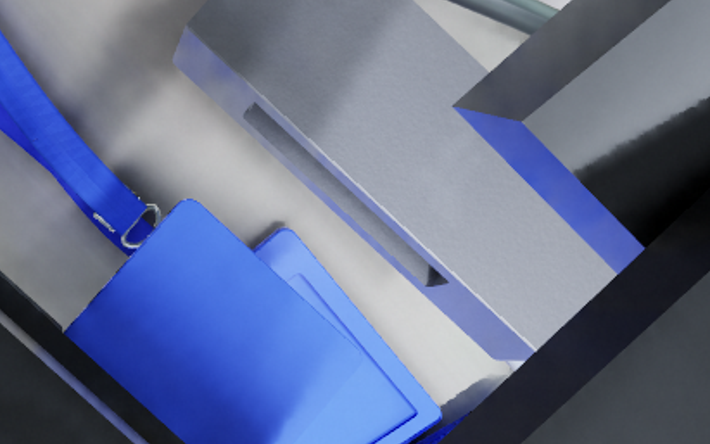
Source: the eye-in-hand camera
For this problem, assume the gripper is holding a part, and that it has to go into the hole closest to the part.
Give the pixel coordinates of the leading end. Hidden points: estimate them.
[276, 276]
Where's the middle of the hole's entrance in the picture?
[343, 197]
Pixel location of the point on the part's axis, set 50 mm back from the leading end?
[159, 409]
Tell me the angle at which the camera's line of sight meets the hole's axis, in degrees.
61.7°
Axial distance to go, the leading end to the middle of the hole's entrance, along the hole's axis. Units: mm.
30.2 mm
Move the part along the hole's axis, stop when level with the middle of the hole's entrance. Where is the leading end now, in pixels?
[347, 196]
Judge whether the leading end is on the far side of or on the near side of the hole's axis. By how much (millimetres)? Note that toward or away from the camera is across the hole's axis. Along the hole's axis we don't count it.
near side, 1.6 mm
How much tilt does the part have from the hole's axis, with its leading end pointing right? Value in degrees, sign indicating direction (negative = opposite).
-0.4
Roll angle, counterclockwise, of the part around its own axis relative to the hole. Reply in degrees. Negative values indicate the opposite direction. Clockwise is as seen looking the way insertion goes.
-1.2
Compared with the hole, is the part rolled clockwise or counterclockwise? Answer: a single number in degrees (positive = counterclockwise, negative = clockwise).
-1.2
